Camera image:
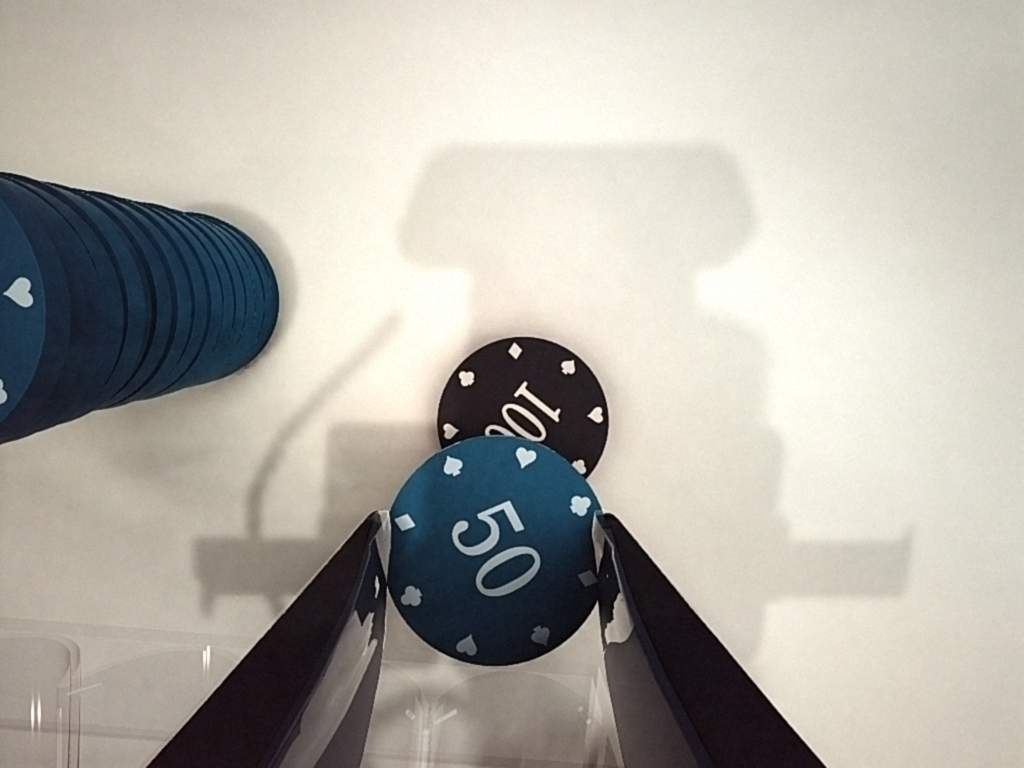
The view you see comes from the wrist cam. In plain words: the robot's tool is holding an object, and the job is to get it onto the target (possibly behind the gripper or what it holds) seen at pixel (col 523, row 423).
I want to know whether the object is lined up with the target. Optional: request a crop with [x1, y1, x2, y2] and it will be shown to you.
[280, 288, 760, 768]
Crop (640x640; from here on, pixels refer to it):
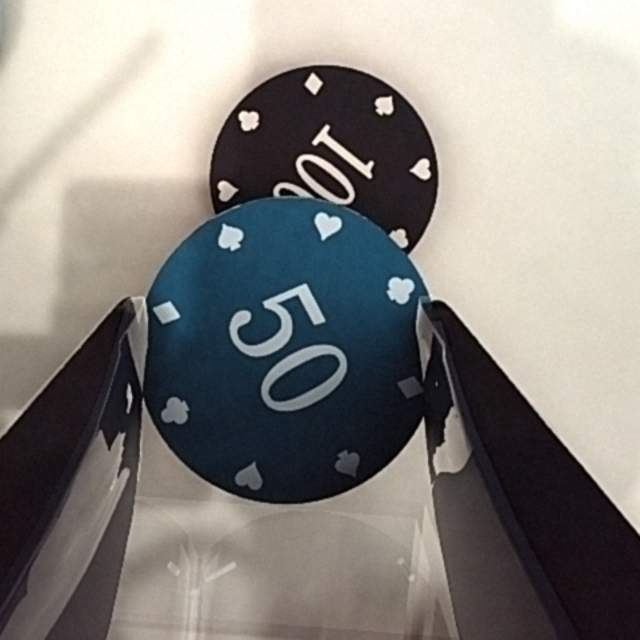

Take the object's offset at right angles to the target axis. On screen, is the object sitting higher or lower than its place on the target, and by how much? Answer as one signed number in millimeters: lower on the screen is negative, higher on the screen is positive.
-18.1 mm

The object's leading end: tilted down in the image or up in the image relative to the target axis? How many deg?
6° down

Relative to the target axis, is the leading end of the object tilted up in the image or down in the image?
down

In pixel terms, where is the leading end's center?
[289, 341]

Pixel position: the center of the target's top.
[324, 180]

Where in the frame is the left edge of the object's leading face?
[142, 343]

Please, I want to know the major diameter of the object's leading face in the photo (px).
295

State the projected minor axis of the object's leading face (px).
288

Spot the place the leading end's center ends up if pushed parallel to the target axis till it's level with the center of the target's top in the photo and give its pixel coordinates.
[293, 286]

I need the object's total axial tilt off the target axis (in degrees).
6
